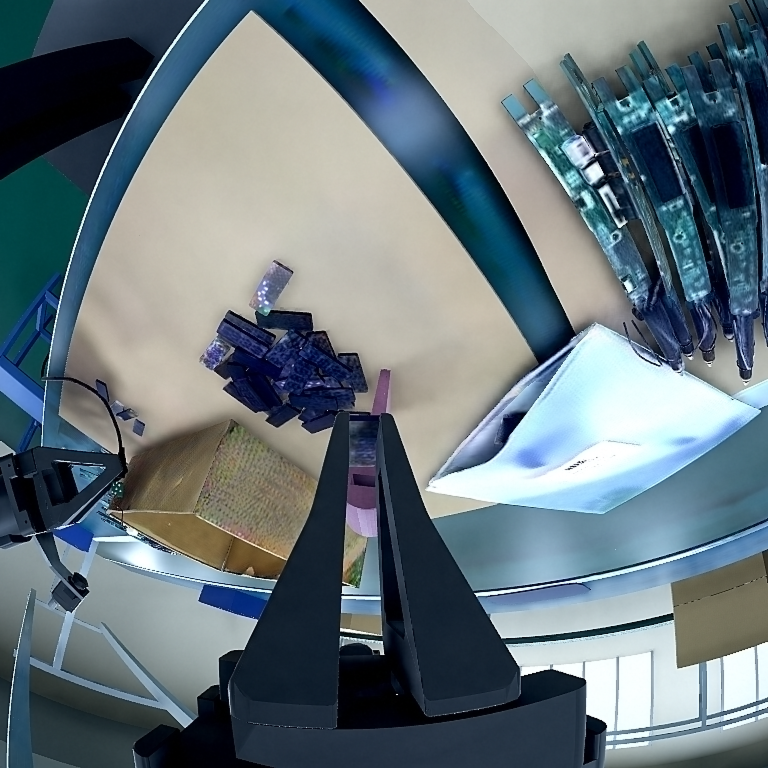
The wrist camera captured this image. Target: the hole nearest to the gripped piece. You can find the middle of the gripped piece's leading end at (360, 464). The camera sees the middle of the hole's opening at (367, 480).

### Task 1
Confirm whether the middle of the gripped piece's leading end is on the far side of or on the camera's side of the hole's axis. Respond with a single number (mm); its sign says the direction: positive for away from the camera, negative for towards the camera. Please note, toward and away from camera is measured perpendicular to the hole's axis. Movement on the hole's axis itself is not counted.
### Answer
-4.3
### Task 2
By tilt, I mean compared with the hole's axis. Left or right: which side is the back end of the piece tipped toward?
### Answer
Right
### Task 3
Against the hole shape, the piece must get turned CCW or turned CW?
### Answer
CW
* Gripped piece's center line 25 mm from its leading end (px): (363, 423)
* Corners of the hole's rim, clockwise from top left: (352, 473), (384, 477), (382, 488), (350, 484)
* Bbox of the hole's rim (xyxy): [350, 473, 384, 488]
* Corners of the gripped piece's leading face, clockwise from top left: (345, 461), (374, 461), (374, 466), (345, 467)
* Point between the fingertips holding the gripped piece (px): (363, 420)
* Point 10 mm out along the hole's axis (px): (365, 469)
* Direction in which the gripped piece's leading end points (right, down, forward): [-0.10, 0.65, 0.75]
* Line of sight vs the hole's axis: 26.5 degrees
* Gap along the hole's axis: 22.3 mm
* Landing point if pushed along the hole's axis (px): (363, 490)
